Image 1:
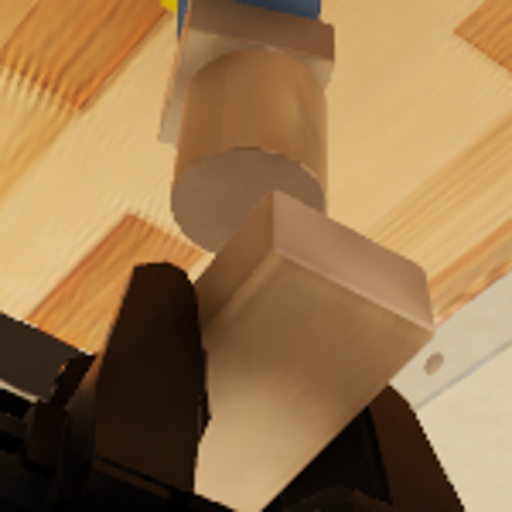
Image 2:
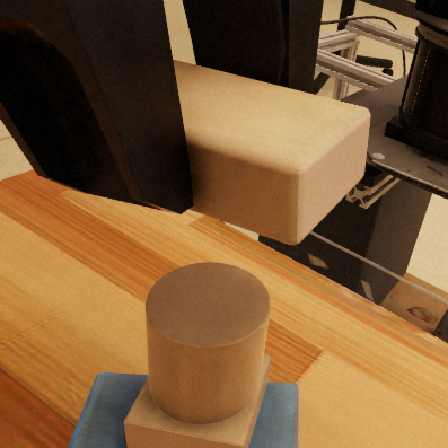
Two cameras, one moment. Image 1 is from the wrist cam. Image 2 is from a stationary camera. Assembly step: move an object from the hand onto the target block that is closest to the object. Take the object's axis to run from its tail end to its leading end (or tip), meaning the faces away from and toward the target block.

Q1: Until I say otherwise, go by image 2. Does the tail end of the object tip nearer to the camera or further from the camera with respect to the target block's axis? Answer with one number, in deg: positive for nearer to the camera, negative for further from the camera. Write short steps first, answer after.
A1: If it were straight, the object would be seen about 60° from end-on
It's seen about 62° from end-on
Its tail end leans 62 - 60 = 2° further from the camera, so its leading end points nearer to the camera
=> -2
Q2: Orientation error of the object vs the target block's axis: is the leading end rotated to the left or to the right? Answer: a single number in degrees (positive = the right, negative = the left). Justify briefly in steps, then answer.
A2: Leading end at (199, 167)
10 mm back along its center line: (194, 120)
If it were straight, that would be at (200, 121)
The difference has a component of 6.4 px to the left
At about 5.51 px/mm, that's 6.4 / 5.51 = 1.2 mm
Its tail end leans asin(1.2 / 10) = 7° that way, so its leading end points to the right
=> 7
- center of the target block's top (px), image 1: (248, 208)
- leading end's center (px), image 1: (241, 350)
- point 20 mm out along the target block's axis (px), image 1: (244, 289)
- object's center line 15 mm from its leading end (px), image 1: (239, 420)
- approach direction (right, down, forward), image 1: [0.02, -0.68, 0.74]
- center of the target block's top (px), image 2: (210, 299)
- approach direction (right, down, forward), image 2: [-0.21, 0.81, 0.55]
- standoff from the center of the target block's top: 36.5 mm
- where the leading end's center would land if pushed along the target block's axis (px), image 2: (194, 298)
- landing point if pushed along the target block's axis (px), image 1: (249, 193)
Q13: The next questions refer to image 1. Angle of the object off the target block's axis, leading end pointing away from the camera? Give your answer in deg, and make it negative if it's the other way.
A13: 7
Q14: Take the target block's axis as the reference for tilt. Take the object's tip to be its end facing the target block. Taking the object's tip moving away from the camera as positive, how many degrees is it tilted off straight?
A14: 7°
